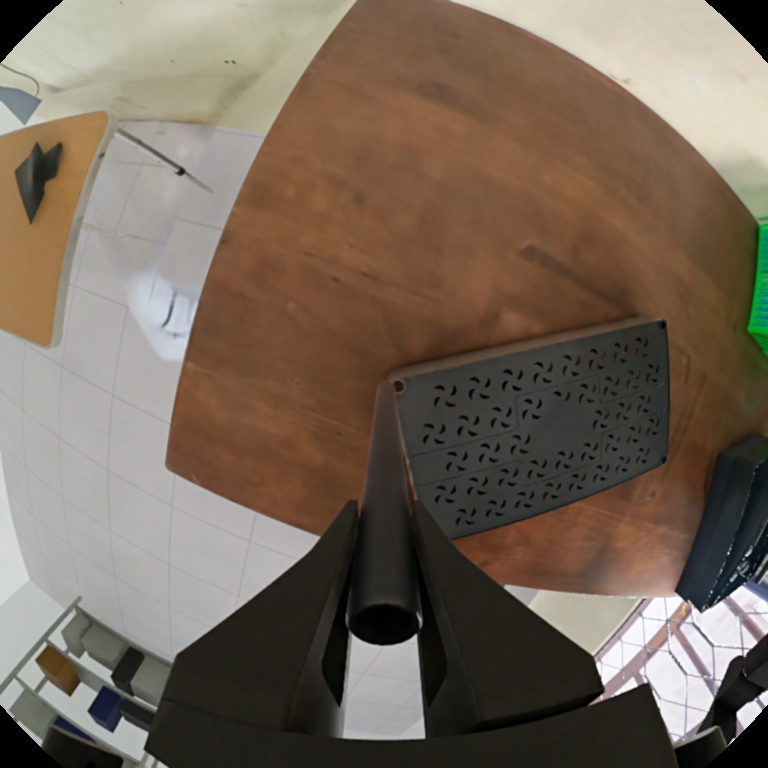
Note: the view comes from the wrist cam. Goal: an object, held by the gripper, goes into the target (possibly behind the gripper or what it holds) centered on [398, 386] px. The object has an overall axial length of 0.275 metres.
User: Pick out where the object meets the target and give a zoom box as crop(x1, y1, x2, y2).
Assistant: crop(340, 310, 440, 410)
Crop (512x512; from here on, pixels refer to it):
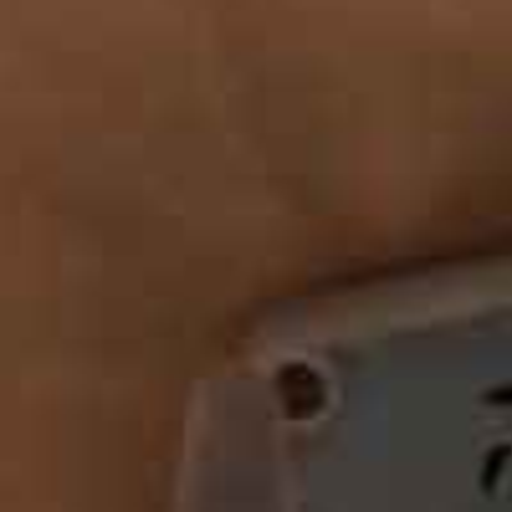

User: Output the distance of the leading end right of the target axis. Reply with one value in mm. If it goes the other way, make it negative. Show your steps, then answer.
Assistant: Leading end at (235, 393), target at (297, 392)
Gap along the axis ≈ 36.2 mm
Pushed straight in, it lands at (231, 360)
Its miss has a component of 66.6 px left
Scale that way ≈ 4.82 px/mm
Offset = 66.6 / 4.82 = 13.8 mm
Answer: -13.8

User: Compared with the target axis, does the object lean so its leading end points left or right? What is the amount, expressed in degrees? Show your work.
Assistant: Leading end at (235, 393)
50 mm back along its center line: (234, 449)
If it were straight, that would be at (242, 453)
The difference has a component of 7.6 px left
At about 6.29 px/mm, that's 7.6 / 6.29 = 1.2 mm
Its tail end leans asin(1.2 / 50) = 1° that way, so its leading end points right
Answer: 1 degree right

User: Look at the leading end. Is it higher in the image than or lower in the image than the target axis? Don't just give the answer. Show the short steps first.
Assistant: Leading end at (235, 393), target at (297, 392)
Gap along the axis ≈ 36.2 mm
Pushed straight in, it lands at (231, 360)
Its miss has a component of 32.0 px up in the image
Scale that way ≈ 4.75 px/mm
Offset = 32.0 / 4.75 = 6.7 mm
Answer: higher

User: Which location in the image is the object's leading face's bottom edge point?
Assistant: (235, 426)

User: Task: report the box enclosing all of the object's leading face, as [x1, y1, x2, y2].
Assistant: [202, 360, 268, 426]

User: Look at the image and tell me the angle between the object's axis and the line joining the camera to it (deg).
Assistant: 10

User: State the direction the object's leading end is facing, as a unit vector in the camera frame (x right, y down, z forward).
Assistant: [0.01, -0.17, 0.99]

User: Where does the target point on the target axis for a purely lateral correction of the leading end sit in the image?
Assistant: (308, 428)
